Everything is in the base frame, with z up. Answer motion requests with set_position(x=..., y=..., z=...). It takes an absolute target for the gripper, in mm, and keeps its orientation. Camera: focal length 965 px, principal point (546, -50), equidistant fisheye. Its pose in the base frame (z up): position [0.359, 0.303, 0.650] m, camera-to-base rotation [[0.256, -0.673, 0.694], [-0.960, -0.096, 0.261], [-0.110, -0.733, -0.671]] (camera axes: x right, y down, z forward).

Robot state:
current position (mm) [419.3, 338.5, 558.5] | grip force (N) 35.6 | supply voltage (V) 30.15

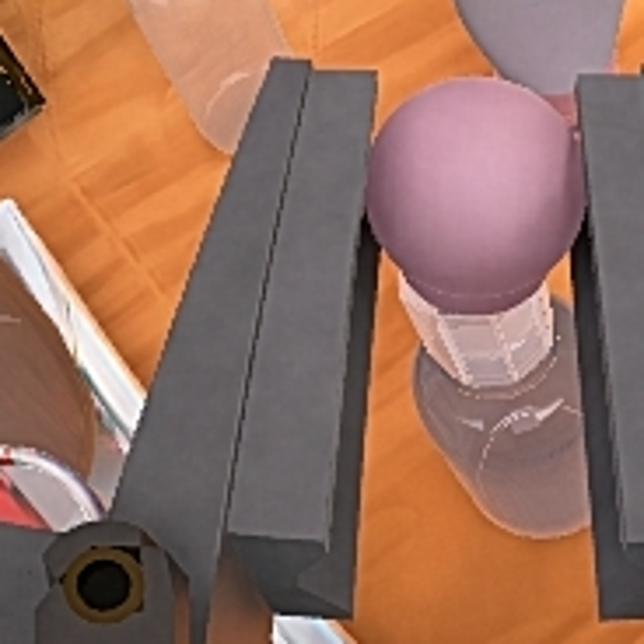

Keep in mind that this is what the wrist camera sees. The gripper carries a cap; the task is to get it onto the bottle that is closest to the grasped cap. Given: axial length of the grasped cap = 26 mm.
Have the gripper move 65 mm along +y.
set_position(x=419.3, y=403.5, z=558.5)

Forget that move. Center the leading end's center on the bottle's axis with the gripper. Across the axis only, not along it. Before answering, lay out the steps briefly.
Now at [419.3, 338.5, 558.5]
Move by [-0.5, 1.6, 0.0]
x: 419.3 - 0.5 = 418.8
y: 338.5 + 1.6 = 340.1
z: 558.5 + 0.0 = 558.5
=> set_position(x=418.8, y=340.1, z=558.5)
